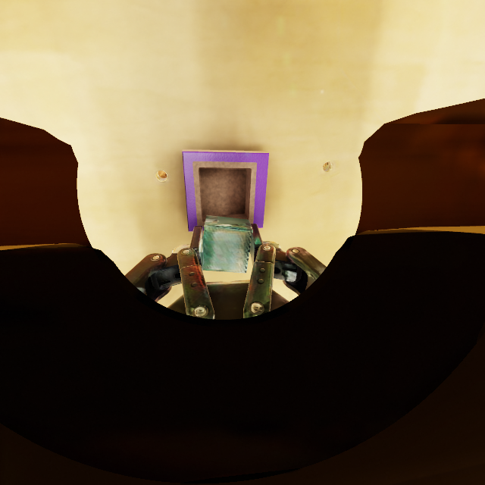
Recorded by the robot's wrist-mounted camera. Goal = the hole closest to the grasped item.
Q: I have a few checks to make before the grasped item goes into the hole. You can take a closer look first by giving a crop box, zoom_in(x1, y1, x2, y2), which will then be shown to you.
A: zoom_in(130, 150, 350, 370)
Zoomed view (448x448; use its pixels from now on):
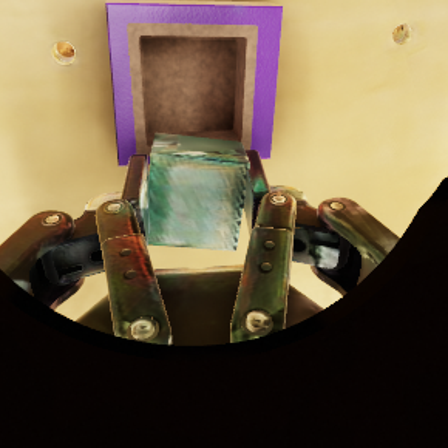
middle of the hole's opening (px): (194, 93)
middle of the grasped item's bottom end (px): (194, 178)
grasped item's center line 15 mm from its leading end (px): (194, 192)
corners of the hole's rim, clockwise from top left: (139, 35), (247, 36), (241, 142), (144, 146)
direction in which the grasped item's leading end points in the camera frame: [-0.08, -0.42, 0.90]
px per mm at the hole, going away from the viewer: 2.3
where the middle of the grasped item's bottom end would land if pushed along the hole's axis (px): (192, 172)
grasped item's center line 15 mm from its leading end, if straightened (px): (199, 193)
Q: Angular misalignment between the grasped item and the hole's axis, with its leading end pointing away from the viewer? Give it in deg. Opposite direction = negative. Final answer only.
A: 4
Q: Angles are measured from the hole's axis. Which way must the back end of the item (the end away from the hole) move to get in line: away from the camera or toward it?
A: Away from the camera
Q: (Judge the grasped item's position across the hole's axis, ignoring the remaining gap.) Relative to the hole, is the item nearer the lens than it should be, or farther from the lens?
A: Farther
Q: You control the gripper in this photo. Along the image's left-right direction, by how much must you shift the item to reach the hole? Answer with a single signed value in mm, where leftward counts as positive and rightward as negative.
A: -14.2 mm
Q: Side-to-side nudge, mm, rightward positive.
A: 14.2 mm
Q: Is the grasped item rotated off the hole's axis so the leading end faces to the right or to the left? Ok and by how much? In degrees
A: 7 deg right
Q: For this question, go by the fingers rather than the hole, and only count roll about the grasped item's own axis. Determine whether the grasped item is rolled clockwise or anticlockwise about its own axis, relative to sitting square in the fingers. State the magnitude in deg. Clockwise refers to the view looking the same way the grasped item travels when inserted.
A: 8 deg clockwise
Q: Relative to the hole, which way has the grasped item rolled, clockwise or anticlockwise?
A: clockwise
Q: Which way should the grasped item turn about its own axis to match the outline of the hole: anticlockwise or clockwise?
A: anticlockwise
